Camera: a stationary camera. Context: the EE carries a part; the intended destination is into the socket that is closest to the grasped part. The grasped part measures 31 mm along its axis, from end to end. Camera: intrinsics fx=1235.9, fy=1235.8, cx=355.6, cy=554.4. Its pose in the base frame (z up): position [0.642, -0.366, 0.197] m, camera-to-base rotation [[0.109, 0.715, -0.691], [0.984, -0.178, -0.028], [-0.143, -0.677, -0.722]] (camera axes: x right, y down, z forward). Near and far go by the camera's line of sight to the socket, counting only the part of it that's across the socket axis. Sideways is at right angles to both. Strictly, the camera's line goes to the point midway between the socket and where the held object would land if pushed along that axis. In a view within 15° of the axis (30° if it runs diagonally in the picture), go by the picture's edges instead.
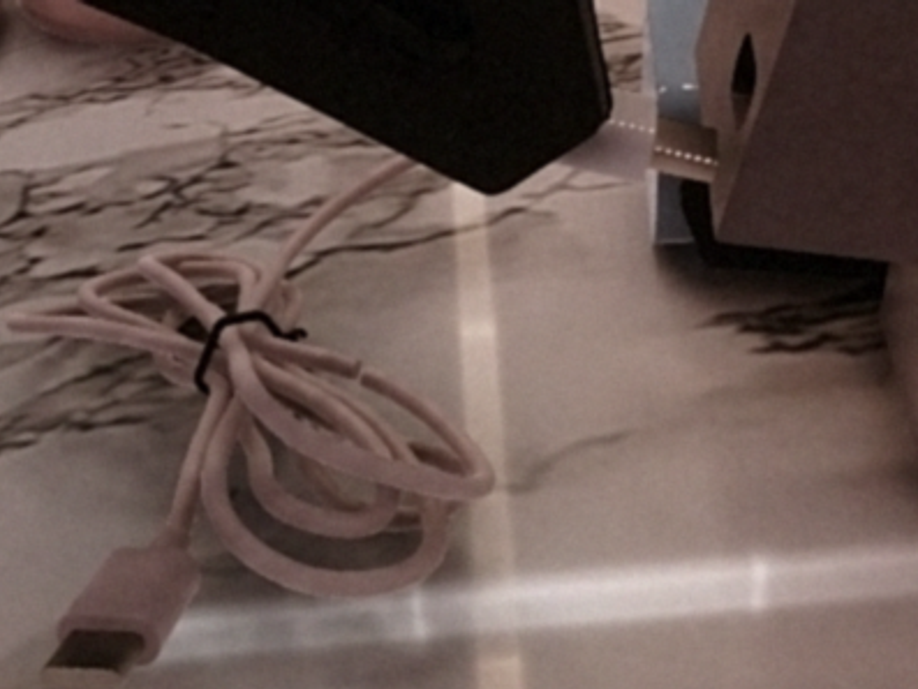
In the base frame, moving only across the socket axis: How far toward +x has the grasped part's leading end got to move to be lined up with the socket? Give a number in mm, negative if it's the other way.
-3
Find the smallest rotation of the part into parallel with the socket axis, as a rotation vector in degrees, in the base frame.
[5, 0, 3]
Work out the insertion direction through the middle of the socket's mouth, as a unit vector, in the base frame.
[0.21, 0.96, -0.20]
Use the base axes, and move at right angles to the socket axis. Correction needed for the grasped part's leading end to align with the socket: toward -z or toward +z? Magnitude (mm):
+z, 7 mm
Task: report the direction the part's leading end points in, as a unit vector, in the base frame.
[0.27, 0.92, -0.29]
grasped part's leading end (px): (714, 155)
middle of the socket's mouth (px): (743, 81)
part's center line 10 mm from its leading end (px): (623, 135)
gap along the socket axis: 1 mm
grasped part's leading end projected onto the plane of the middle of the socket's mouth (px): (727, 157)
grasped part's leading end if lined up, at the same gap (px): (729, 80)
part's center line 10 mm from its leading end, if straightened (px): (621, 145)
